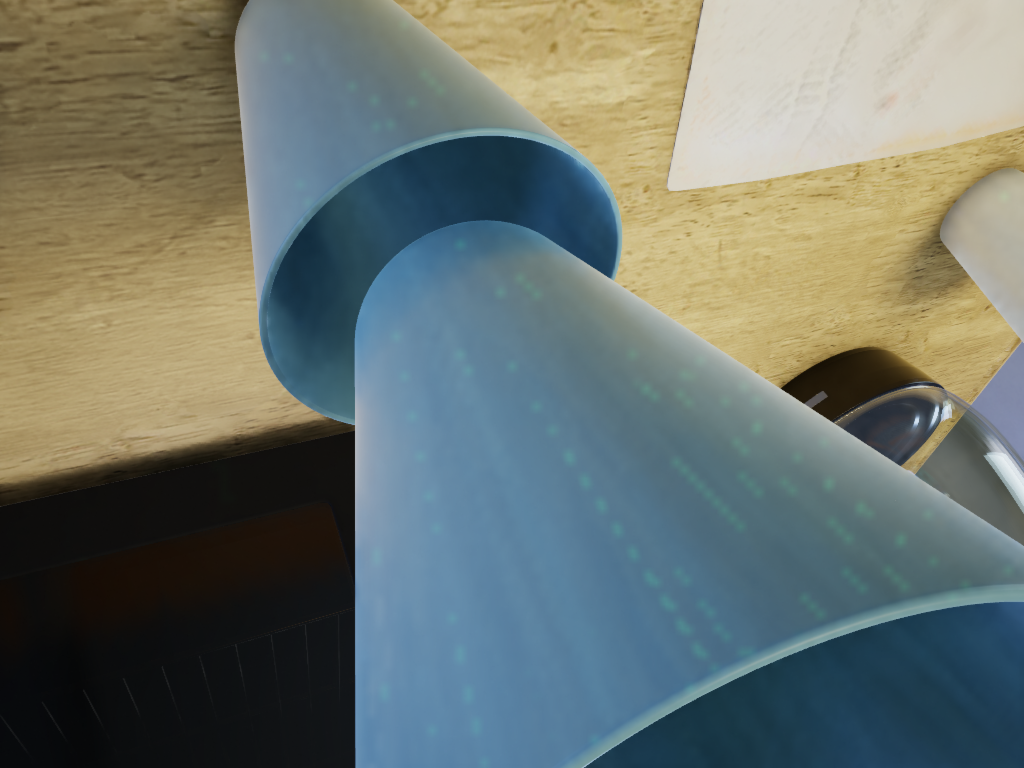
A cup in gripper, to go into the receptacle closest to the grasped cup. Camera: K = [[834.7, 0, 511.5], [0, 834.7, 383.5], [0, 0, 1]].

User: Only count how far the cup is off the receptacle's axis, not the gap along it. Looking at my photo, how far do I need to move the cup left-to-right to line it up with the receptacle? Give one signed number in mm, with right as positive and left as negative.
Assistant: -0.7 mm
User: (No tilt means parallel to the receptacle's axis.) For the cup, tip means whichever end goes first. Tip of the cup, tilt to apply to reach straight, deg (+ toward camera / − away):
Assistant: 16.8°
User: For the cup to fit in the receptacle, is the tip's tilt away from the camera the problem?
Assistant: Yes
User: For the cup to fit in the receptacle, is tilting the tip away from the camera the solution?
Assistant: No
